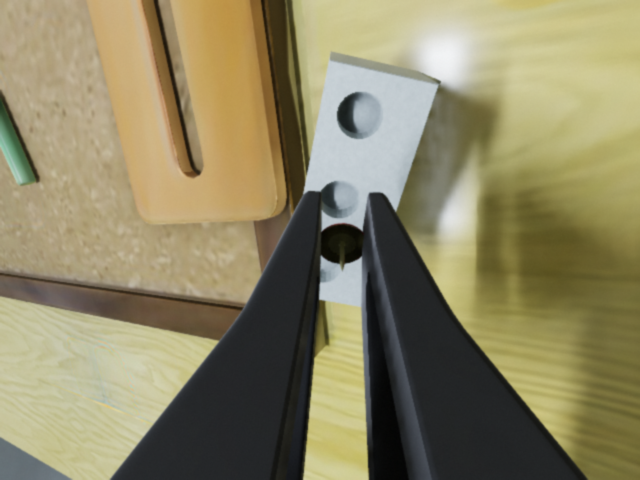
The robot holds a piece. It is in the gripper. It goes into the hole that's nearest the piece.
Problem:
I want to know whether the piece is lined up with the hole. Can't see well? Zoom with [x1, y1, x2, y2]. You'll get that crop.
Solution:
[220, 100, 440, 320]
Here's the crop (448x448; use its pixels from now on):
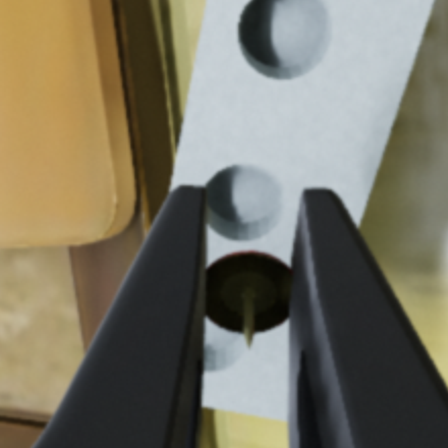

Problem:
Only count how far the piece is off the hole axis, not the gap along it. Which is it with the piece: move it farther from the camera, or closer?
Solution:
Move it farther from the camera, 6 mm.

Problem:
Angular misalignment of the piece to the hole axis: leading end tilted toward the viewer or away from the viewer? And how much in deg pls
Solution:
Toward, 8 degrees

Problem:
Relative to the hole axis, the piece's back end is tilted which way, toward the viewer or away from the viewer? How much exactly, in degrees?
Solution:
Away, 8 degrees
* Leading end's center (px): x=248, y=281
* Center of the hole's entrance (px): x=242, y=203
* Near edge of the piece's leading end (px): x=246, y=242
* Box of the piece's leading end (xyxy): [201, 242, 294, 316]
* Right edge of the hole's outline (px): x=284, y=202
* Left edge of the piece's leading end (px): x=201, y=282
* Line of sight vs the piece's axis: 37 degrees
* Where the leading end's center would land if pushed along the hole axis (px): x=244, y=167
